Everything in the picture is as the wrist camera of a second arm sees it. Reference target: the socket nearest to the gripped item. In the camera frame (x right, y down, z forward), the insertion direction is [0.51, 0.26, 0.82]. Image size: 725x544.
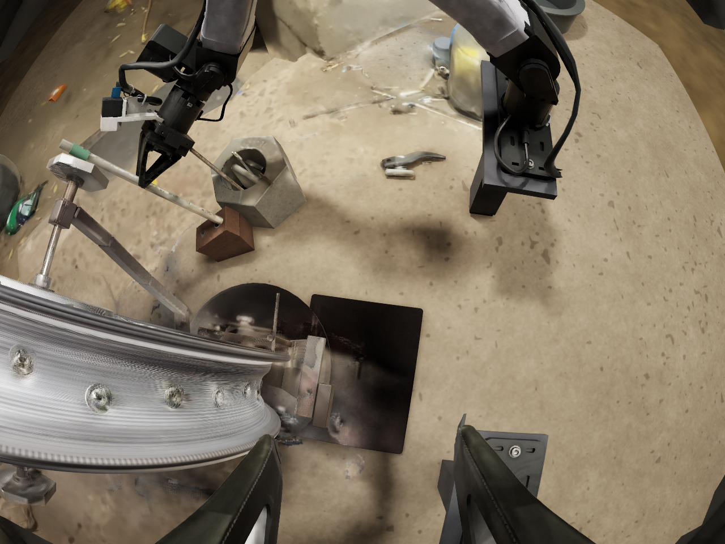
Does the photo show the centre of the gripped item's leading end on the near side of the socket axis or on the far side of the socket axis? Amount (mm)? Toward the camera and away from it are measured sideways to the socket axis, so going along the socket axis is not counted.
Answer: Can't tell exactly from this view: somewhere between 15 mm to the near side and 0 mm. A closer look or another angle would help.

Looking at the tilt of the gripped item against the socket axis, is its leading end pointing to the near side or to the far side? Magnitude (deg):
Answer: 0 degrees

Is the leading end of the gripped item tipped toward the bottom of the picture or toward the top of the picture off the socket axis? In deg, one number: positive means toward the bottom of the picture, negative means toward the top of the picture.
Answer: 1
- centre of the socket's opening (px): (217,222)
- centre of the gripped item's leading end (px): (220,221)
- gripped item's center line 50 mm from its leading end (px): (198,210)
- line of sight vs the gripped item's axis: 59 degrees
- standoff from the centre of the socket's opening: 1 mm
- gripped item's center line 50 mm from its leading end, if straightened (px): (198,211)
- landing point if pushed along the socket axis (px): (221,221)
